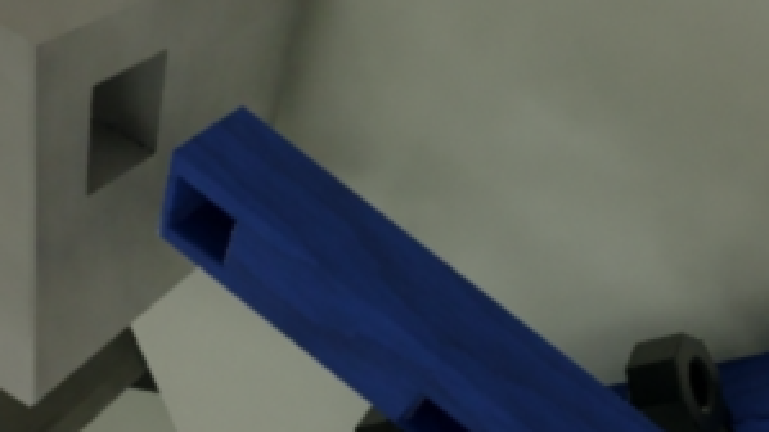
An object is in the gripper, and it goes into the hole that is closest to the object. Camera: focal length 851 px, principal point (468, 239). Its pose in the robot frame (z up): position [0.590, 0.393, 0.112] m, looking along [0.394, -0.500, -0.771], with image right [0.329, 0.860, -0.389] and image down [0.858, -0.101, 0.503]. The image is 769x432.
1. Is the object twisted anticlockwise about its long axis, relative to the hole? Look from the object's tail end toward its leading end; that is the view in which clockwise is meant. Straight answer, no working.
yes
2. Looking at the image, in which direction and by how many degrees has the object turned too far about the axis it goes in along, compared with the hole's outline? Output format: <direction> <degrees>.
counterclockwise 6.2
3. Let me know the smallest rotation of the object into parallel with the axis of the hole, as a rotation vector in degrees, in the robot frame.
[-3, 2, 7]
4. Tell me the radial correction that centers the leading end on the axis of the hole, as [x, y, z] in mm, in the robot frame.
[-0.2, 0.2, -0.4]
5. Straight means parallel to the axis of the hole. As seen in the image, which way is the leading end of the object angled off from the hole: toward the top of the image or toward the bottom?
top
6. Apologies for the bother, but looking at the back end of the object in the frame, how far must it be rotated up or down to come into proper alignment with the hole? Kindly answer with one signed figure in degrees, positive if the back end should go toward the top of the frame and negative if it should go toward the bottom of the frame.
+7.6°
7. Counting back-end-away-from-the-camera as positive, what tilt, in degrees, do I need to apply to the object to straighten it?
-2.4 degrees
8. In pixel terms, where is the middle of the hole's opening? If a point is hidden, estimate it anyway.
(126, 123)
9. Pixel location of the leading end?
(198, 169)
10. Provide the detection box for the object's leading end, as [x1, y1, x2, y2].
[155, 103, 242, 233]
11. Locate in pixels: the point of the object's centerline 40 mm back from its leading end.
(454, 370)
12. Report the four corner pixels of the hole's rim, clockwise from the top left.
(91, 86), (168, 48), (155, 153), (86, 197)
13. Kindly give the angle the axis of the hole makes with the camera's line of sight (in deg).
61.0°
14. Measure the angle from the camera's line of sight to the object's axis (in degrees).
68.7°
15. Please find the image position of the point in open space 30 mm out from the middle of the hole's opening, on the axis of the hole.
(329, 241)
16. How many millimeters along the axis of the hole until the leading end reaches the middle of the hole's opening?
11.2 mm
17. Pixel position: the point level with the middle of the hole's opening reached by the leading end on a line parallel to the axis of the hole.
(124, 126)
